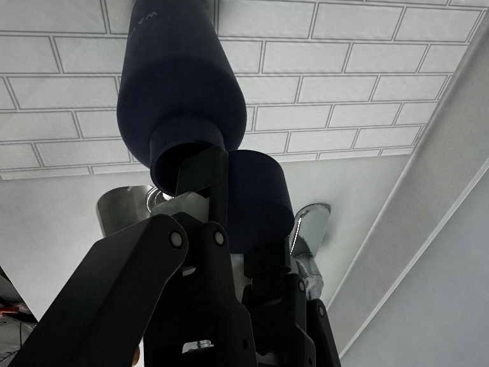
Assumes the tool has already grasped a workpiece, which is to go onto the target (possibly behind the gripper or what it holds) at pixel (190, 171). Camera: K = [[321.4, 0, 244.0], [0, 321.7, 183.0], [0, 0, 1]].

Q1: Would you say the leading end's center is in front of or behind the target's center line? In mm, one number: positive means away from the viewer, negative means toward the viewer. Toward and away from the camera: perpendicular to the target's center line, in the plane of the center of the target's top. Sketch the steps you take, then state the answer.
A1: Leading end at x=238, y=181, target at x=190, y=171
Gap along the axis ≈ 8.1 mm
Pushed straight on, it lands at x=235, y=170
Its miss has a component of 8.3 px away from the viewer
Scale that way ≈ 1.61 px/mm
Offset = 8.3 / 1.61 = 5.2 mm
Answer: 5.2
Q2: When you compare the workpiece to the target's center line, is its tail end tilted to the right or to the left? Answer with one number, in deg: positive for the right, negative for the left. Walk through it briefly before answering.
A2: Leading end at x=238, y=181
20 mm back along its center line: x=242, y=217
If it were straight, that would be at x=247, y=213
The difference has a component of 5.3 px to the left
At about 2.36 px/mm, that's 5.3 / 2.36 = 2.2 mm
Its tail end leans asin(2.2 / 20) = 6° that way, so its leading end points to the right
Answer: -6
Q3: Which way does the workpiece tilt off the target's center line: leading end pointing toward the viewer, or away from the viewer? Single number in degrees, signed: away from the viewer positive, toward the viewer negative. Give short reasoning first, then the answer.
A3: Leading end at x=238, y=181
20 mm back along its center line: x=242, y=217
If it were straight, that would be at x=247, y=213
The difference has a component of 3.7 px away from the viewer
At about 1.56 px/mm, that's 3.7 / 1.56 = 2.4 mm
Its tail end leans asin(2.4 / 20) = 7° that way, so its leading end points toward the viewer
Answer: -7
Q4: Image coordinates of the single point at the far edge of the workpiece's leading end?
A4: x=242, y=208
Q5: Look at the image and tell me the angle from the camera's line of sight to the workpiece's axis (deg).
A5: 50°
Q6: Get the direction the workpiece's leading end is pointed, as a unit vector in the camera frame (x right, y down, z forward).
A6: [-0.10, -0.76, 0.64]
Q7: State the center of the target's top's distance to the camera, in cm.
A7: 15.2 cm
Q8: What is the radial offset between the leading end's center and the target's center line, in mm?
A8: 21.4 mm
